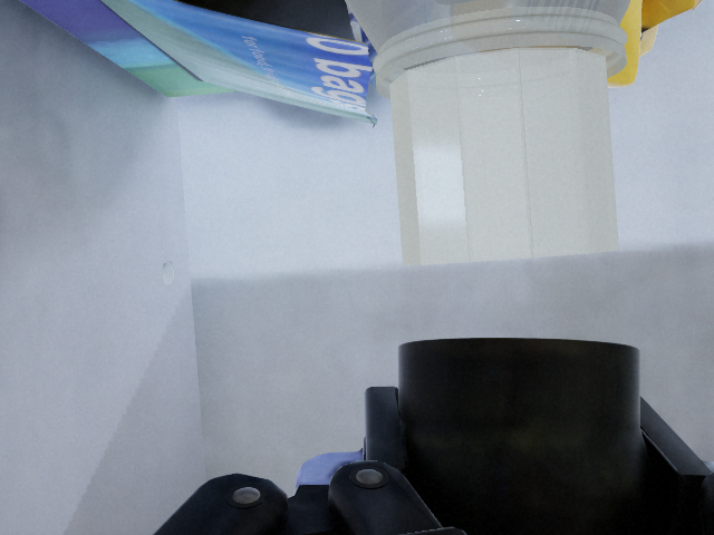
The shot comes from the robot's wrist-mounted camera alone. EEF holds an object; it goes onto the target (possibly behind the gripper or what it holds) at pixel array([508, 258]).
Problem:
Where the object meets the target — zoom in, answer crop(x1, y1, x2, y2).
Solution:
crop(270, 125, 680, 535)
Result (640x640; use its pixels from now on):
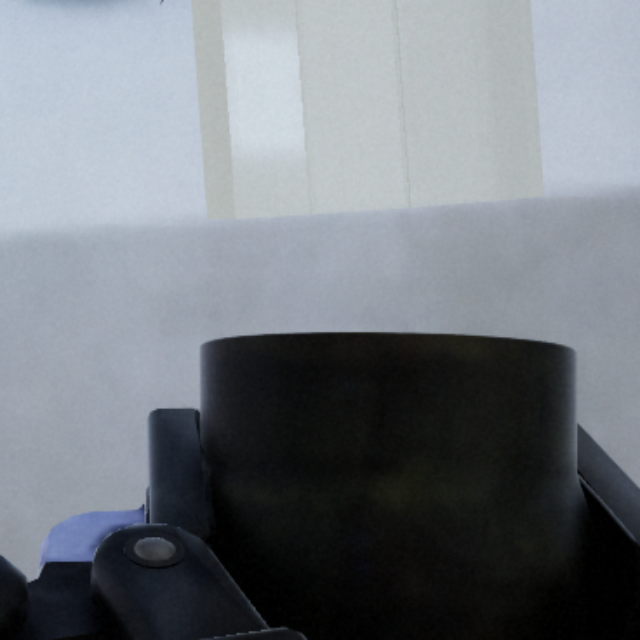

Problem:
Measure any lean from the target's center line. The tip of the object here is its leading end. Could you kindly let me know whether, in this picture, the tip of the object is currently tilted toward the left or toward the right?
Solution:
The tip is tilted toward the right.

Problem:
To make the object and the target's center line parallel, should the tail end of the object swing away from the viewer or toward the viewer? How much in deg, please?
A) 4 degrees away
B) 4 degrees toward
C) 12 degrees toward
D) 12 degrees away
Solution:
D

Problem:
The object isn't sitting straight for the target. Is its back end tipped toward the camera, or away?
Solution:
Toward
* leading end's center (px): (382, 347)
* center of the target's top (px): (372, 207)
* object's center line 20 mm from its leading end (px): (385, 508)
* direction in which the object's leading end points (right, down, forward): [0.02, -0.98, 0.18]

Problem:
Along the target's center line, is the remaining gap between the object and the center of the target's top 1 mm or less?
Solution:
no
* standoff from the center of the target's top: 17.9 mm
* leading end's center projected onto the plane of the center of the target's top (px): (372, 207)
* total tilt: 13 degrees
